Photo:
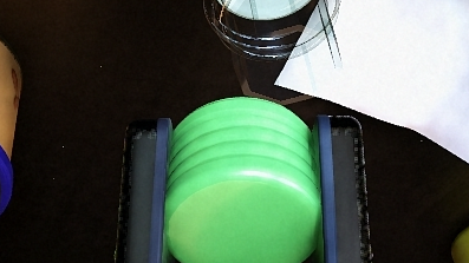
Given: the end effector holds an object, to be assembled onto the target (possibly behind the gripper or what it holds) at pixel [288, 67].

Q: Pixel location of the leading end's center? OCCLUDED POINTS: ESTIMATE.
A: (242, 152)
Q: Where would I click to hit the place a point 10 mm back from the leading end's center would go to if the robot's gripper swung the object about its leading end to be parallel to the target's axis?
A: (249, 200)
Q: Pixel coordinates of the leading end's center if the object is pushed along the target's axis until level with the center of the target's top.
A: (233, 90)
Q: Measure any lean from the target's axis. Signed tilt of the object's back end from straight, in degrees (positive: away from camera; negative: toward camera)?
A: -8°
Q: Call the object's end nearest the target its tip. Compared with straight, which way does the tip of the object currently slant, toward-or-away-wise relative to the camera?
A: Away from the camera
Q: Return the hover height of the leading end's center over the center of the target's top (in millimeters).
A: 14.7
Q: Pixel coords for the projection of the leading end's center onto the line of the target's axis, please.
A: (303, 128)
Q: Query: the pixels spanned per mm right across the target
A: 5.5
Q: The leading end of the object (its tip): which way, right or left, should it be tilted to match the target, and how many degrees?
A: Left, 5°
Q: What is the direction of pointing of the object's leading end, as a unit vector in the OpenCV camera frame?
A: [-0.03, -0.60, 0.80]
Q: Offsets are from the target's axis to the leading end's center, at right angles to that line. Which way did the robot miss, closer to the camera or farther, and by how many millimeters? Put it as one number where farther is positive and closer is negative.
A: +3.2 mm
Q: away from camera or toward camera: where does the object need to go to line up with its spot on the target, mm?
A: toward camera, 3.2 mm
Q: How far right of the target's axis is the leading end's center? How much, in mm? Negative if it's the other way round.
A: -10.8
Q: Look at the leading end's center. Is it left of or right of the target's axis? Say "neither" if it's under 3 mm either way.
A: left
